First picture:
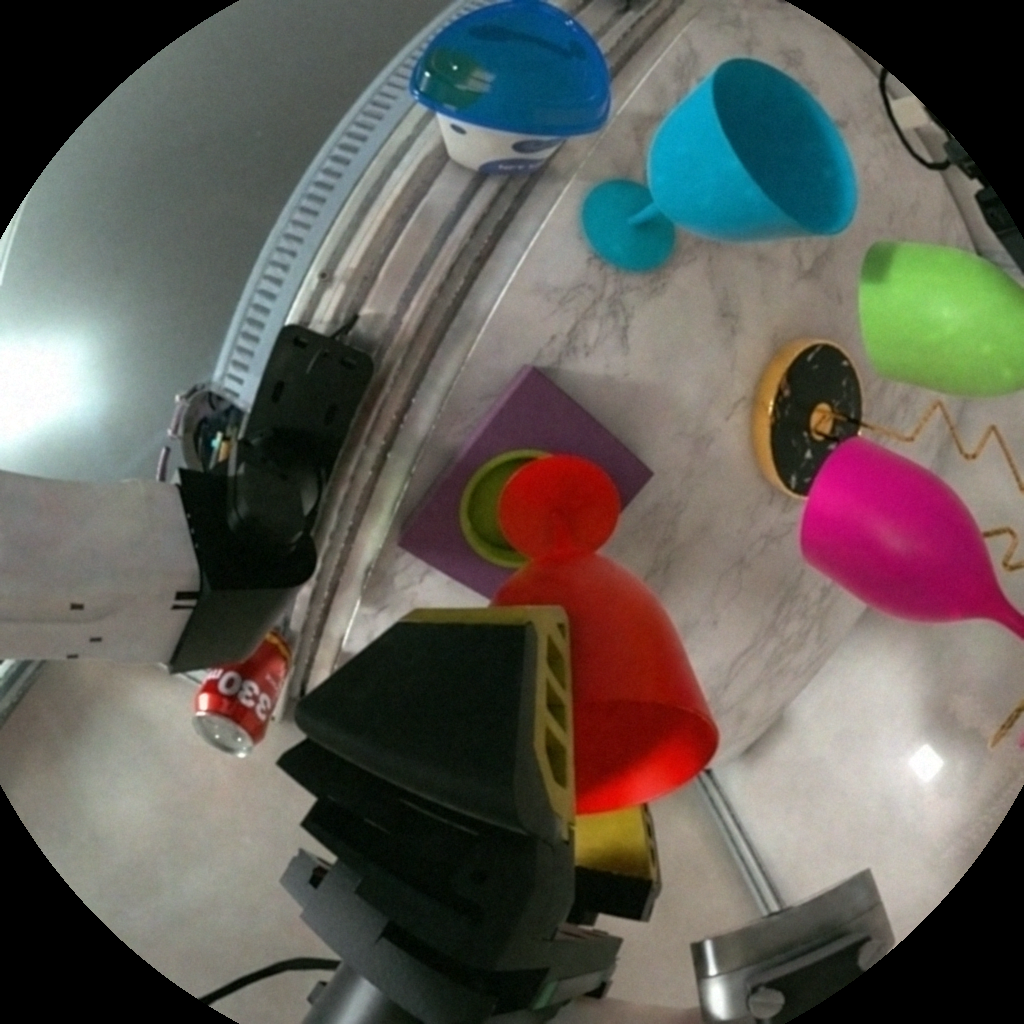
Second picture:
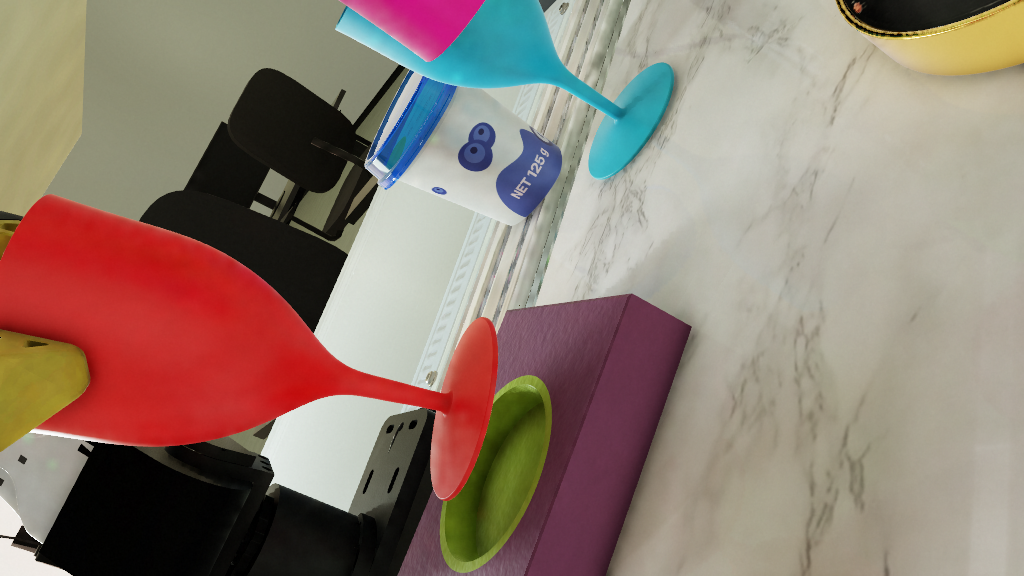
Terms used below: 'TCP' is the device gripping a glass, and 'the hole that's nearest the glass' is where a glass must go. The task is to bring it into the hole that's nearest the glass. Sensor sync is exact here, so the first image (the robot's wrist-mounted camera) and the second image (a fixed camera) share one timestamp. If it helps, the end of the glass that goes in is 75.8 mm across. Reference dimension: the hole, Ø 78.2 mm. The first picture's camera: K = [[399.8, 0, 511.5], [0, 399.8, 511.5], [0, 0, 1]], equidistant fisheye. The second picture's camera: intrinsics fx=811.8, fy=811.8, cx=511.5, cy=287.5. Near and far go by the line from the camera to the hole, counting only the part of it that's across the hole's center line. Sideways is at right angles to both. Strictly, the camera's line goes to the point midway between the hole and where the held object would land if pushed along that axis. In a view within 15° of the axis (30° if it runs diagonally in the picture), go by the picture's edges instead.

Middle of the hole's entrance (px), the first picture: [524, 512]
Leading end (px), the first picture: [559, 512]
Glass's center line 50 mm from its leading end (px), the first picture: [564, 558]
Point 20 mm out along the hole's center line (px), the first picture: [530, 524]
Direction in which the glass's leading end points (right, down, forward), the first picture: [0.05, -0.47, 0.88]
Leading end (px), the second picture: [464, 407]
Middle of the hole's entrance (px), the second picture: [492, 469]
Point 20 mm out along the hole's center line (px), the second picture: [452, 452]
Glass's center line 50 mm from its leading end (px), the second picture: [345, 380]
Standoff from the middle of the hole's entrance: 25.3 mm
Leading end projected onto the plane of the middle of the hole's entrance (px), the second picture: [515, 430]
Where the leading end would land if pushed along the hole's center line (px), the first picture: [549, 497]
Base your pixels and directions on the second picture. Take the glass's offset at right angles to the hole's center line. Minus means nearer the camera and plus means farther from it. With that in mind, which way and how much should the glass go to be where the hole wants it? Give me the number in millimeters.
+6.2 mm
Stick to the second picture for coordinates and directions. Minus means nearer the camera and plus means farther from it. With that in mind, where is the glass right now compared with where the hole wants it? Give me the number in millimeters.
-6.2 mm
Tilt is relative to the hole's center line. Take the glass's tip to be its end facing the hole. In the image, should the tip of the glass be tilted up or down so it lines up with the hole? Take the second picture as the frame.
down
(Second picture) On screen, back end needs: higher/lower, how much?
Higher, 11.2°
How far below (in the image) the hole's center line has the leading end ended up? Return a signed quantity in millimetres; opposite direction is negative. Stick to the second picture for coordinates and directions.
-18.7
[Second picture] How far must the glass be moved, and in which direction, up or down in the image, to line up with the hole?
18.7 mm down
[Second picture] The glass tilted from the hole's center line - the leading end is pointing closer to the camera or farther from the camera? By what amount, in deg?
Closer, 4.9 degrees
